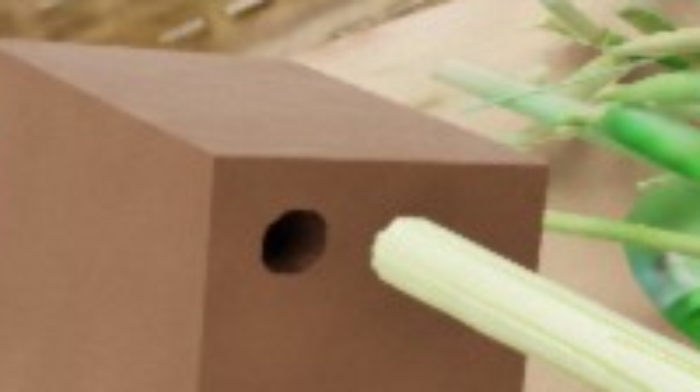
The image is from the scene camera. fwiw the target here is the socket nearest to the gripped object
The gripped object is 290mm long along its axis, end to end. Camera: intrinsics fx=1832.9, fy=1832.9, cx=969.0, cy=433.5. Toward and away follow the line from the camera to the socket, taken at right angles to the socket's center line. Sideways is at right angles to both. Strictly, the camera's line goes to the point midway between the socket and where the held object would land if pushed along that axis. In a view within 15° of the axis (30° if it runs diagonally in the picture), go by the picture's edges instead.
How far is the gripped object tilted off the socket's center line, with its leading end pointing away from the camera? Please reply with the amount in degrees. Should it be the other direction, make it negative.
1

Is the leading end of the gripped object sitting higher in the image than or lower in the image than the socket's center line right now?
Higher

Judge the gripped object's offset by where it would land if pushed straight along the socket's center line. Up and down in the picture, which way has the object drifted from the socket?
Up

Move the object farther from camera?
Yes

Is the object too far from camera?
No

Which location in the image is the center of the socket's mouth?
[294, 242]

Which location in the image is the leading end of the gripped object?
[396, 245]

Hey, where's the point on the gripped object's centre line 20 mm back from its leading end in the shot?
[562, 329]

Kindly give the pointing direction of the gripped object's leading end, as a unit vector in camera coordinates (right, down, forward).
[-0.70, -0.32, 0.64]

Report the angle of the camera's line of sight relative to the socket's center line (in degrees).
31°

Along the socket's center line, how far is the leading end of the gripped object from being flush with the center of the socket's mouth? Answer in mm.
22 mm

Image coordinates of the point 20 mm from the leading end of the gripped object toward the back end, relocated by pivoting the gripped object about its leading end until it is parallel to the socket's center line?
[568, 329]

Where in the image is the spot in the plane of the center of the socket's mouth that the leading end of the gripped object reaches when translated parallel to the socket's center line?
[240, 168]
